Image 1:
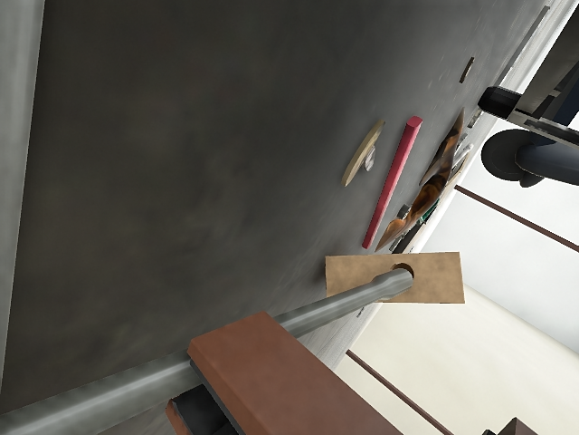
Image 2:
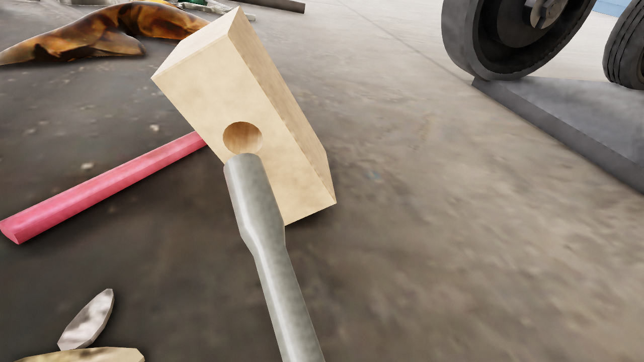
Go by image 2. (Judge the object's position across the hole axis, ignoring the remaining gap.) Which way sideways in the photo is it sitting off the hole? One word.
right
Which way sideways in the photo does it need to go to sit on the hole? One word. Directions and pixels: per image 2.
left
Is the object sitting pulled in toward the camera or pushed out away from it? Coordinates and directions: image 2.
Pulled in toward the camera, 2.2 mm.
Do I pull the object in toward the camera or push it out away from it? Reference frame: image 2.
Push it out away from the camera, 2.2 mm.
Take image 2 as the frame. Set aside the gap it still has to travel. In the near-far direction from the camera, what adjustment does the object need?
Move it farther from the camera.
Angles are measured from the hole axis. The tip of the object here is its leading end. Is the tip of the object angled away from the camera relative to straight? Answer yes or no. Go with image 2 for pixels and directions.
no
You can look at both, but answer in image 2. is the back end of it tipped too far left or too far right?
right
